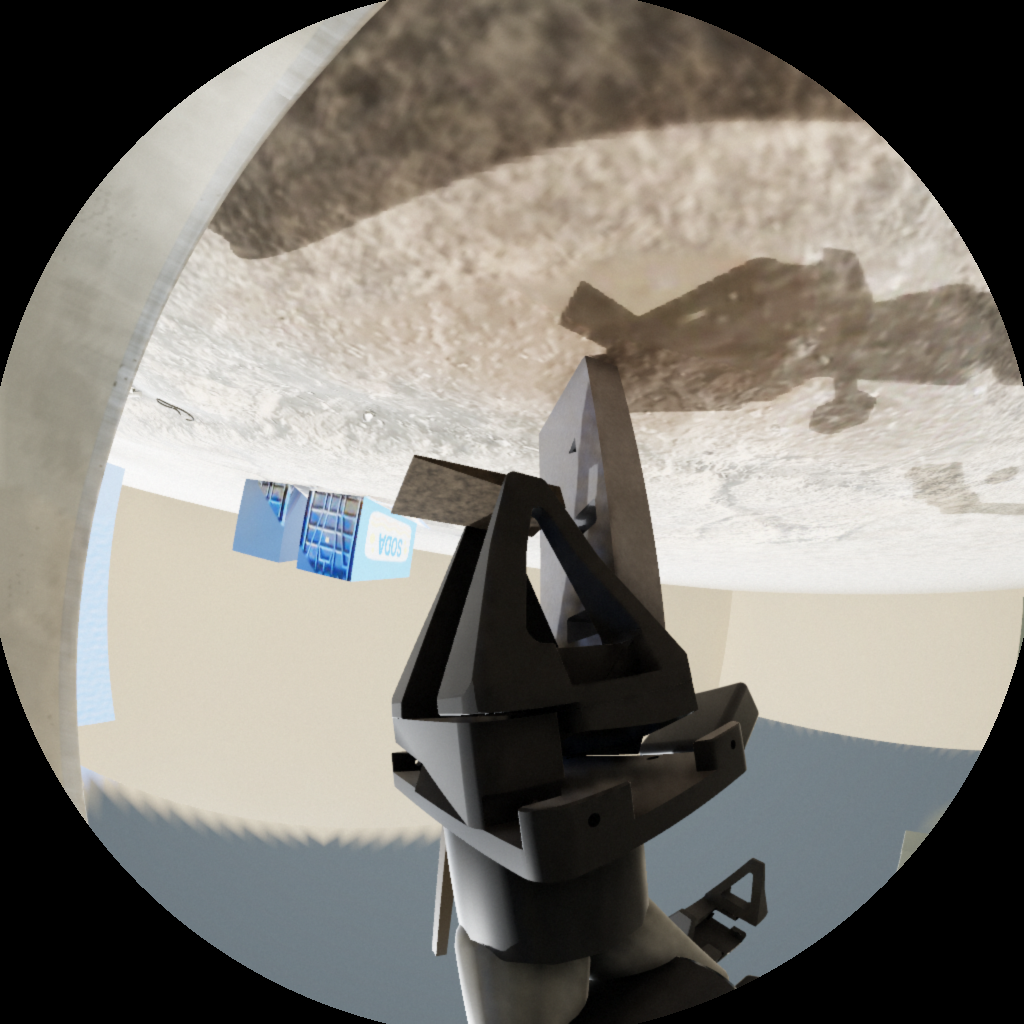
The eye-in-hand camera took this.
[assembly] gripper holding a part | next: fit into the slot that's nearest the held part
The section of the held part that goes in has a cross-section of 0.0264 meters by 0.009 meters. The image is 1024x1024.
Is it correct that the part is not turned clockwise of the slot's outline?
Yes

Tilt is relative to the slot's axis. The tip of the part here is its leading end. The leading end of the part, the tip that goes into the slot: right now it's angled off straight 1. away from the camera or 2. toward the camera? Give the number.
1

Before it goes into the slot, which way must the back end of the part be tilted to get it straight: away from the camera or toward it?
The back end must be tilted 13° away from the camera.

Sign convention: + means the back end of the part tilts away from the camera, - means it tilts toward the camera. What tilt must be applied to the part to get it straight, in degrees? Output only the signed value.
+13

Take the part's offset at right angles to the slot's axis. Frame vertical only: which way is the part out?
Toward the top

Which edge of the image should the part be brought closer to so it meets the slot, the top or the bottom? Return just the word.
bottom
